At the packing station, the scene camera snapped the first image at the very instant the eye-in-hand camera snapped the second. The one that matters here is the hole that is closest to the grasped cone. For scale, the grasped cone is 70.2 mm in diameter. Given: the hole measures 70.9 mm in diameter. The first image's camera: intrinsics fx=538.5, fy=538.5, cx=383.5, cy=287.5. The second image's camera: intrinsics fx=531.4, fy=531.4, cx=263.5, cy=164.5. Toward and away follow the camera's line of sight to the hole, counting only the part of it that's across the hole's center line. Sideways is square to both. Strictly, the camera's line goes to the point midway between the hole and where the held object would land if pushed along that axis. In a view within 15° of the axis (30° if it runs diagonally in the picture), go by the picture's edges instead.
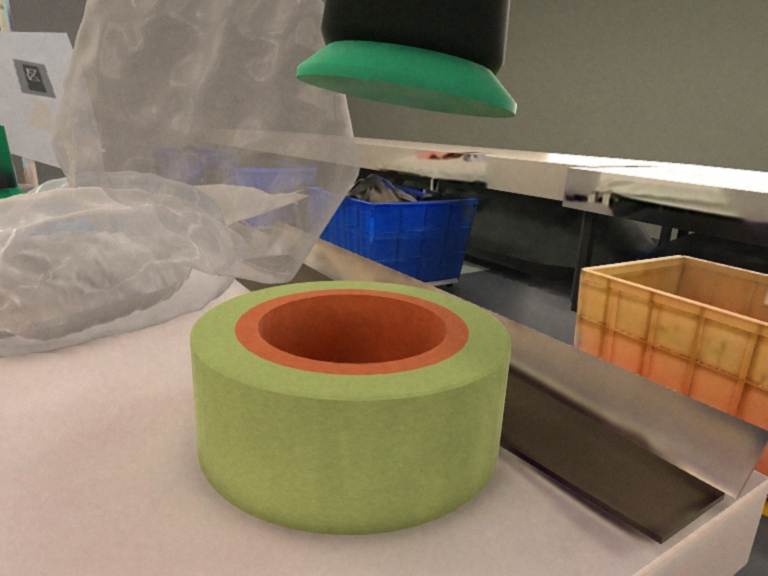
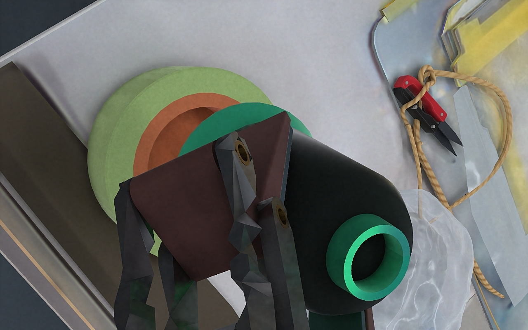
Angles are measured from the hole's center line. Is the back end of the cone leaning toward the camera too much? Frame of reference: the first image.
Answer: No

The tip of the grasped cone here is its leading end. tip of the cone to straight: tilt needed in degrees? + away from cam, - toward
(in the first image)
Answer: +2°

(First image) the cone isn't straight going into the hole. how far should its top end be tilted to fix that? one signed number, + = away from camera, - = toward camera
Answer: -2°

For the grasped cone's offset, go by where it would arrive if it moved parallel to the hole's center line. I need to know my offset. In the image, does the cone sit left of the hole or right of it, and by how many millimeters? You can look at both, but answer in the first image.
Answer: Right of it, 15 mm

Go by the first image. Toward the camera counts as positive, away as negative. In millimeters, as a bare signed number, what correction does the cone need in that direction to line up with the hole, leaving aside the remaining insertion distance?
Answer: -8

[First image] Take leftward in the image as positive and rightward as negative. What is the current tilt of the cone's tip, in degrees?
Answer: 7°

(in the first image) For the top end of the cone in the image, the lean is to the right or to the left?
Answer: right

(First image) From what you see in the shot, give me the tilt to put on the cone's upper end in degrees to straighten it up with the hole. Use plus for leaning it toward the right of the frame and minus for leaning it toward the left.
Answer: -7°
